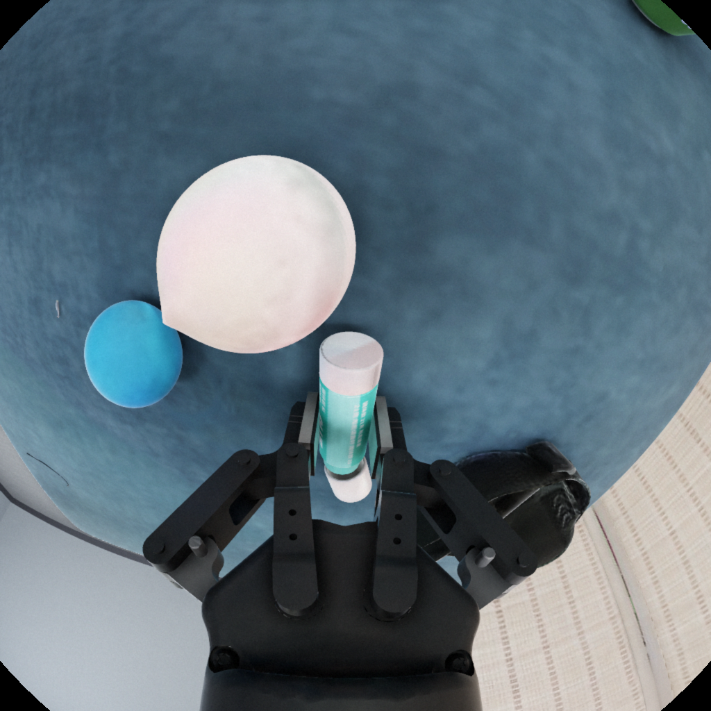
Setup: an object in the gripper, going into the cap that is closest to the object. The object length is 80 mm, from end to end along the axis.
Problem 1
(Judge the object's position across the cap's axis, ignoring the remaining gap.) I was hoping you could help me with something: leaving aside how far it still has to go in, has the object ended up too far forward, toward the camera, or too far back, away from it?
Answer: forward
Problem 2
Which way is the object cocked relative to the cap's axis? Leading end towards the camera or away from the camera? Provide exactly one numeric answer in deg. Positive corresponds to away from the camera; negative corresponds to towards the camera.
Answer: 9
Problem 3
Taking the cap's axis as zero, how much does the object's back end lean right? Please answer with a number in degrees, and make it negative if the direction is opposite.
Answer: 13
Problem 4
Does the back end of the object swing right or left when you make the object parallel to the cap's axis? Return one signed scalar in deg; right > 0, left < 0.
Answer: -13
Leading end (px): [341, 459]
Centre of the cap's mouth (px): [345, 464]
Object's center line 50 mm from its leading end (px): [347, 400]
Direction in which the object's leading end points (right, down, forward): [-0.08, 0.78, 0.63]
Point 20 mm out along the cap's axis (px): [338, 443]
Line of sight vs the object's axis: 33 deg
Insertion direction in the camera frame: [0.17, 0.81, 0.55]
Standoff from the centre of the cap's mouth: 9 mm
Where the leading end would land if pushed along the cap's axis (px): [344, 467]
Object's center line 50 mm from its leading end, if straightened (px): [320, 394]
